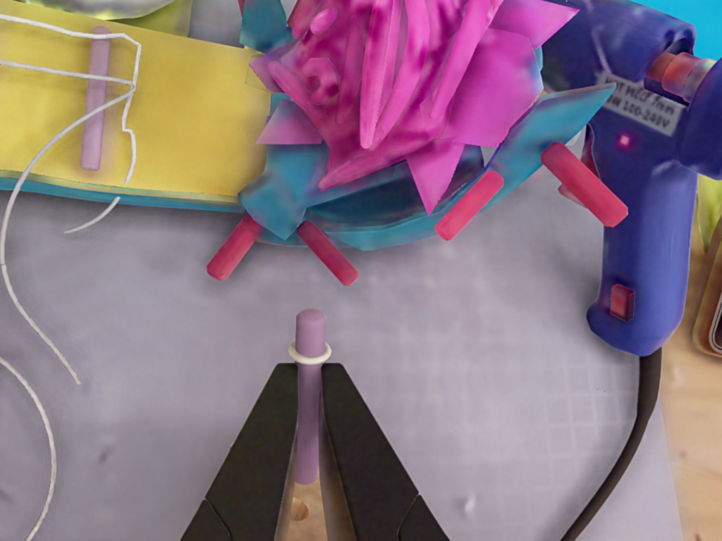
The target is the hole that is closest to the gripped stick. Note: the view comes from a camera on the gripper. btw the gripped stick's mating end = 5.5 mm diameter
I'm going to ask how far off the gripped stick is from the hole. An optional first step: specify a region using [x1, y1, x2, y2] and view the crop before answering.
[210, 330, 420, 540]
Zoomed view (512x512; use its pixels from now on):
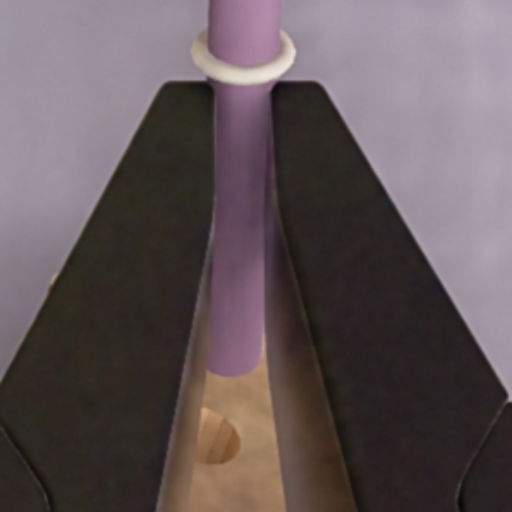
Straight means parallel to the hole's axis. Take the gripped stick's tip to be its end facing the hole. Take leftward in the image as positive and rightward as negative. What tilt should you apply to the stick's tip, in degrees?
14°
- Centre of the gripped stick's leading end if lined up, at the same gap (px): [231, 358]
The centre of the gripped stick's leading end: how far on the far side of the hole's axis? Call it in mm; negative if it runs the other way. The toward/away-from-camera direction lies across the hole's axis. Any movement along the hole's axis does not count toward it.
-0.3
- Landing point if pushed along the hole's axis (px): [200, 436]
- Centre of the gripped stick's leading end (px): [230, 360]
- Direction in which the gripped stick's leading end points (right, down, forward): [-0.07, 0.89, 0.44]
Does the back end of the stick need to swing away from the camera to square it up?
Yes
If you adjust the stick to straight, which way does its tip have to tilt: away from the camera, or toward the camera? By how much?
Toward the camera, 12 degrees
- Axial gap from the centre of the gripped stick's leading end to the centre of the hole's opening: 8.4 mm
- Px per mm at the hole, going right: 11.4
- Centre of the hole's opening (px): [201, 434]
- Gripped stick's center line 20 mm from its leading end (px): [238, 175]
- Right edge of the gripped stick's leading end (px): [261, 366]
